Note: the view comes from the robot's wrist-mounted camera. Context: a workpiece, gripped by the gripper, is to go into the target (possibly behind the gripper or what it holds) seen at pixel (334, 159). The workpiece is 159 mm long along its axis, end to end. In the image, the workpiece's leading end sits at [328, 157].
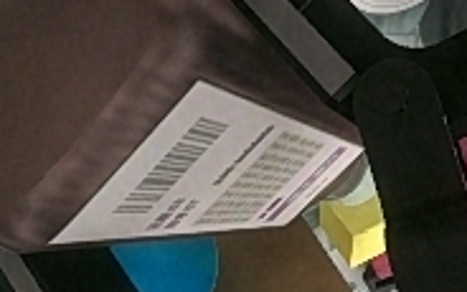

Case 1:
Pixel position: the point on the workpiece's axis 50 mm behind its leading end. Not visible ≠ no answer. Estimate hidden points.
[285, 142]

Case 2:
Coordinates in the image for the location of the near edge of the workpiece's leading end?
[362, 167]

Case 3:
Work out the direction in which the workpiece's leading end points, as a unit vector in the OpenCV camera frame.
[0.31, 0.01, 0.95]

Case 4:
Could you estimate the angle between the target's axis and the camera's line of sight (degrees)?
37.3 degrees

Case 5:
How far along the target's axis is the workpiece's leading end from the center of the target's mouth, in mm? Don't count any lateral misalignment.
8.7 mm

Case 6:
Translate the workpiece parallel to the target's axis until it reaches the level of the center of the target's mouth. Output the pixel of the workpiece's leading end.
[339, 160]

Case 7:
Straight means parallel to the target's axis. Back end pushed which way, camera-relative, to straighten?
Away from the camera.

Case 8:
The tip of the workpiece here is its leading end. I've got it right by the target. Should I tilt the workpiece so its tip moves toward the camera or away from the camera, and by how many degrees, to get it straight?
Tip toward the camera, 19.2°

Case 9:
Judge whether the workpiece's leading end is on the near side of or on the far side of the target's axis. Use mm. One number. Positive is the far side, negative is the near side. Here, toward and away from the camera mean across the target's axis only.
-3.3
